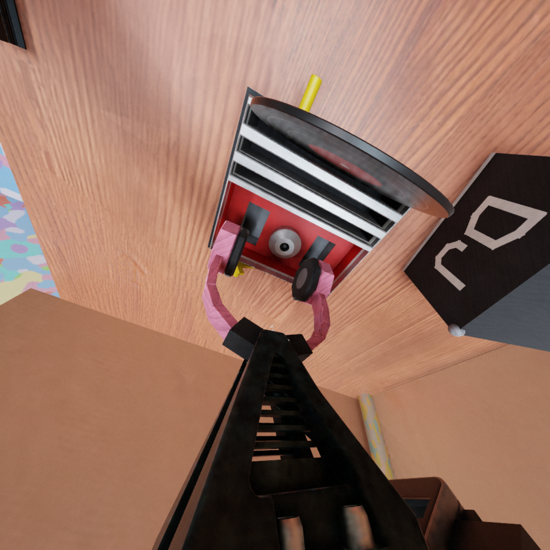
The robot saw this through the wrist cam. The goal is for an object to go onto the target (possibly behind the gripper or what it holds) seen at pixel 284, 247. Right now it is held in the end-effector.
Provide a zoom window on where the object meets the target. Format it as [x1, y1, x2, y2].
[210, 190, 380, 360]
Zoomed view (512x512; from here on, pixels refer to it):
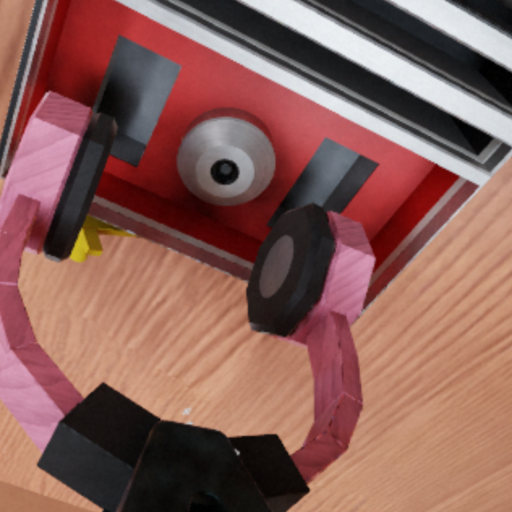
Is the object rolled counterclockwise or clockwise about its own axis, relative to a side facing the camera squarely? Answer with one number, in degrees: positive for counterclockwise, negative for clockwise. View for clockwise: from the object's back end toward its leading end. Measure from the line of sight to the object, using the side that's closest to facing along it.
-22
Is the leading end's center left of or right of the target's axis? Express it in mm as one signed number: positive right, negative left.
-11.2
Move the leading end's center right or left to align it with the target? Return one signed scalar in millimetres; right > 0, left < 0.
11.2
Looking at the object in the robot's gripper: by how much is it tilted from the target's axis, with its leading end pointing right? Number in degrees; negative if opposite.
-5
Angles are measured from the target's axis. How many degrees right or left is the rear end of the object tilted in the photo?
5° right.
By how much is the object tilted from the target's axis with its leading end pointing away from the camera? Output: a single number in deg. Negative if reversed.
0
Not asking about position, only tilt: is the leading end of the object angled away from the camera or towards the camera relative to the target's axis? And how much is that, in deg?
0°
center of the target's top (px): [224, 172]
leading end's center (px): [189, 195]
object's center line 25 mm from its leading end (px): [187, 237]
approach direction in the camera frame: [0.10, -0.60, 0.79]
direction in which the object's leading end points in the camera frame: [0.02, -0.61, 0.79]
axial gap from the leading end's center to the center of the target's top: 19.0 mm
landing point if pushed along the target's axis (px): [195, 170]
